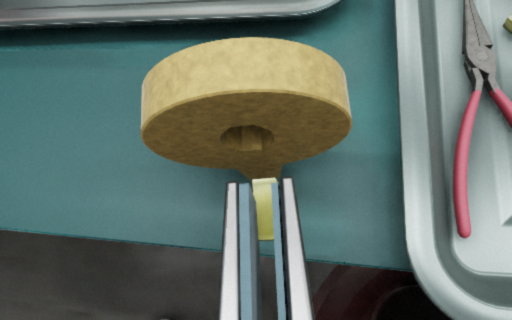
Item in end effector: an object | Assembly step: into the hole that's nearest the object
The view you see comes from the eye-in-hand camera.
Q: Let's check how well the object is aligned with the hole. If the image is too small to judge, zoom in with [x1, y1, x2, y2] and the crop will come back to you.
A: [170, 80, 340, 250]
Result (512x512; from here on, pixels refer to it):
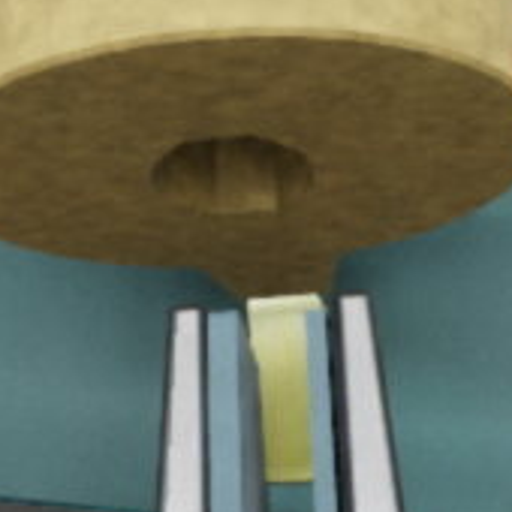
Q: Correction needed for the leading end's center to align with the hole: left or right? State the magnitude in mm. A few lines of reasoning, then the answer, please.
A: Leading end at (293, 311), hole at (233, 178)
Gap along the axis ≈ 16.8 mm
Pushed straight in, it lands at (283, 181)
Its miss has a component of 50.2 px right
Scale that way ≈ 8.03 px/mm
Offset = 50.2 / 8.03 = 6.3 mm
So: left, 6.3 mm
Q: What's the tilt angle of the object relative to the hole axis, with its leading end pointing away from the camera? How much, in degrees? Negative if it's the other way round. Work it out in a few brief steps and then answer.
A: If it were straight, the object would be seen about 75° from end-on
It's seen about 82° from end-on
Its tail end leans 82 - 75 = 7° away from the camera, so its leading end points toward the camera
So: -7
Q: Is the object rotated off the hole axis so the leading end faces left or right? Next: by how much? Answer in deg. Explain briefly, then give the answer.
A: Leading end at (293, 311)
20 mm back along its center line: (305, 479)
If it were straight, that would be at (305, 477)
The difference has a component of 0.4 px right
At about 8.53 px/mm, that's 0.4 / 8.53 = 0.0 mm
Its tail end leans asin(0.0 / 20) = 0° that way
So: 0 deg
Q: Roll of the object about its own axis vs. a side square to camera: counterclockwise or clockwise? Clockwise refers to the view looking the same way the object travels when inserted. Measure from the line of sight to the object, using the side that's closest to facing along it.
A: counterclockwise
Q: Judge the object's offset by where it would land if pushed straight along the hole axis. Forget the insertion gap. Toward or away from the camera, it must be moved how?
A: Toward the camera
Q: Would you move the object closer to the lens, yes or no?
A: Yes
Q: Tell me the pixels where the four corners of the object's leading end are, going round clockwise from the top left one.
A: (246, 298), (318, 292), (332, 322), (272, 327)
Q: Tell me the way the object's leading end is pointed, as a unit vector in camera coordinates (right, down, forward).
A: [-0.07, -0.98, 0.21]
